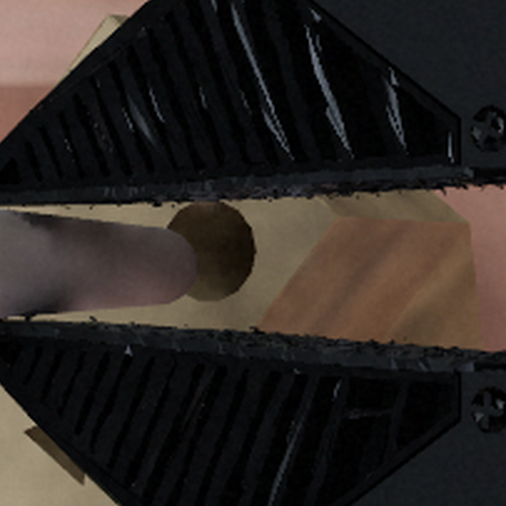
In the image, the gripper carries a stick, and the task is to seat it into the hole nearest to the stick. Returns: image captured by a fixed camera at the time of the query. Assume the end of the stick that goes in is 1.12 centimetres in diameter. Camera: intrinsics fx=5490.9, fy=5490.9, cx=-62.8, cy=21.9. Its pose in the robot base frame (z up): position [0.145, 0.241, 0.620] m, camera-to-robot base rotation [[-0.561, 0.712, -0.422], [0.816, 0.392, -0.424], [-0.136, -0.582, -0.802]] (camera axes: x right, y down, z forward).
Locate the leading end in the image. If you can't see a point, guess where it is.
[174, 266]

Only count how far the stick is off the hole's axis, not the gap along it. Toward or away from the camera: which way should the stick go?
Away from the camera

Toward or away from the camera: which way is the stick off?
Toward the camera

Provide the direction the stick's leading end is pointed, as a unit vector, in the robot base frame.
[-0.59, -0.01, -0.81]

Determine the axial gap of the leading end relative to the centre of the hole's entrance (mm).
14 mm

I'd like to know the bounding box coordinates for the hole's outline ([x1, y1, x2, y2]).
[162, 200, 255, 301]

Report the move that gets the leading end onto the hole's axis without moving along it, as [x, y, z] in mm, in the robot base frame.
[-1.0, -2.3, 0.7]

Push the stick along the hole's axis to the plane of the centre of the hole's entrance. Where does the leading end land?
[221, 267]

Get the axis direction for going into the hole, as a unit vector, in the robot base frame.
[-0.59, 0.00, -0.81]

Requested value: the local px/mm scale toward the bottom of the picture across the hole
8.5

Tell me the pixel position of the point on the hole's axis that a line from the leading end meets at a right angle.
[161, 248]

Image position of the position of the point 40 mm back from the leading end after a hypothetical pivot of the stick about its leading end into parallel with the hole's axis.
[26, 262]

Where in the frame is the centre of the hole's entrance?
[208, 250]

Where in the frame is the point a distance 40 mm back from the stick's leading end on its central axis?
[28, 264]

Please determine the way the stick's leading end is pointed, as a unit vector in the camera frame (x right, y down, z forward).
[0.43, 0.05, 0.90]

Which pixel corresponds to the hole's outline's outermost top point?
[210, 198]
